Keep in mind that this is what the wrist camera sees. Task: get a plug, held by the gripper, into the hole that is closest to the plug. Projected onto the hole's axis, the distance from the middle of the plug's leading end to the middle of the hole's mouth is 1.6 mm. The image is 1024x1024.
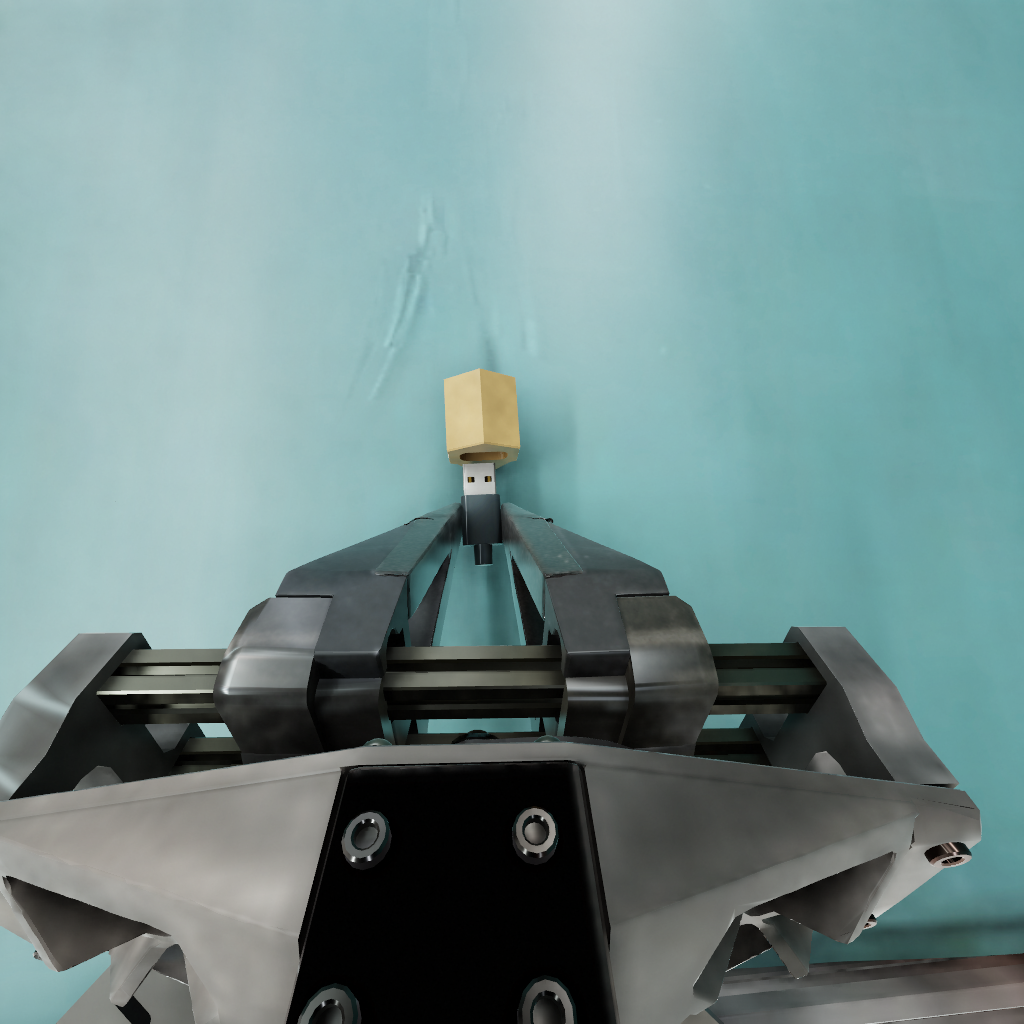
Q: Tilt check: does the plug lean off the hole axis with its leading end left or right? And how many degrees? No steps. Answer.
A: 0 degrees
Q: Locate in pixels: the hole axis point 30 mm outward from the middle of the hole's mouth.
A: (488, 539)
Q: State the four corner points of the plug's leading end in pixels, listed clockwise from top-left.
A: (462, 464), (495, 462), (494, 466), (462, 467)
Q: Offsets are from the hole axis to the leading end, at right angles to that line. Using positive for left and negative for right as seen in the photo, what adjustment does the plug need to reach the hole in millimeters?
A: -2 mm
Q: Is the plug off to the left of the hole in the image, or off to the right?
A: It's off to the left.
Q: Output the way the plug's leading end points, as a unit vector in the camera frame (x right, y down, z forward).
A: [-0.06, -0.98, 0.19]
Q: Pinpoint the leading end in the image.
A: (478, 465)
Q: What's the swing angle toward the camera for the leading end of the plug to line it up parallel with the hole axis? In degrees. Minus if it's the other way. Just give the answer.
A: 1
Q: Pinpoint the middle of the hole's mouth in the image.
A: (483, 456)
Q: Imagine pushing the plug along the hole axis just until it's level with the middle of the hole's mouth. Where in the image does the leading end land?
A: (478, 461)
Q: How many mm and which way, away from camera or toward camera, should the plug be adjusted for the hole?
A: 5 mm toward the camera.
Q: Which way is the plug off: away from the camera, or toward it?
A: away
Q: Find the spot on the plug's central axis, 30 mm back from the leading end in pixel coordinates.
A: (482, 545)
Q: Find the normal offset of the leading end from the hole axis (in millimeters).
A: 6 mm
